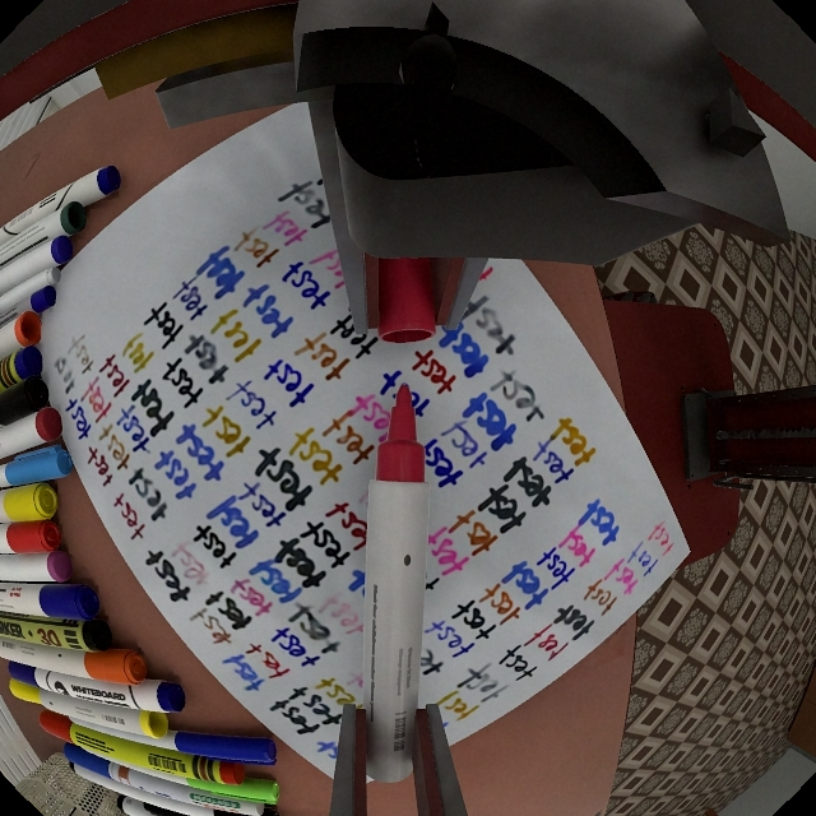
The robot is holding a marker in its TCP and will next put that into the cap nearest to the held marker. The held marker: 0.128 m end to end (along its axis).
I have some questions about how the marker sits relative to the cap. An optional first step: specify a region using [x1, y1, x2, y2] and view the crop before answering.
[280, 300, 500, 520]
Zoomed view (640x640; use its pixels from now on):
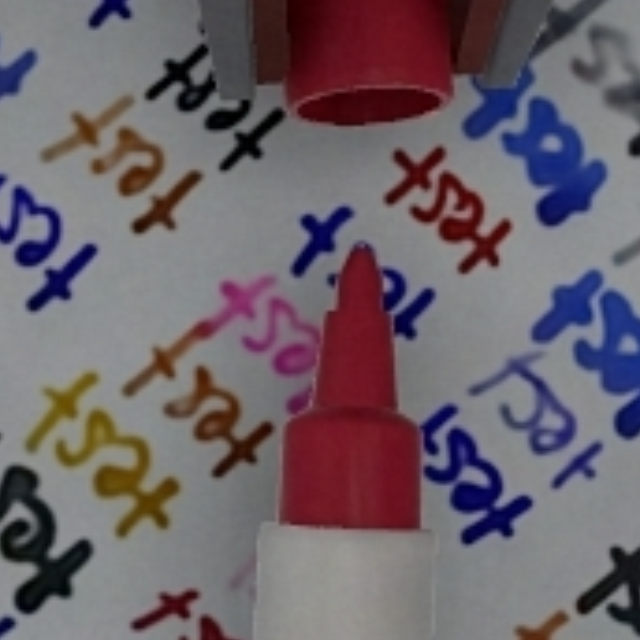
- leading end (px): (362, 244)
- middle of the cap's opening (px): (369, 107)
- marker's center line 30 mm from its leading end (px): (347, 560)
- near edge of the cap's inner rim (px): (368, 88)
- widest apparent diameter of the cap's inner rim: 146 px
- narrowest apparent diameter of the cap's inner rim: 35 px
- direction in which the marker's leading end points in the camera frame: [0.05, -0.99, 0.16]
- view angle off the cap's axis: 75.8°
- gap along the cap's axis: 13 mm
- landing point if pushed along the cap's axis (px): (352, 112)
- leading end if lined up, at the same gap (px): (379, 241)

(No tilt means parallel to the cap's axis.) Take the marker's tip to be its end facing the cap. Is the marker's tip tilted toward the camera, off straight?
No.

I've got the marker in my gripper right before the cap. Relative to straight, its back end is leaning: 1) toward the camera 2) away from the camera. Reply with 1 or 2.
1

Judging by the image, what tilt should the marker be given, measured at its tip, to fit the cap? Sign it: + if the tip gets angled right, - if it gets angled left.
-6.7°

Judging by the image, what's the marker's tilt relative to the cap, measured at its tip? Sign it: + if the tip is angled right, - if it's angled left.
6.7°
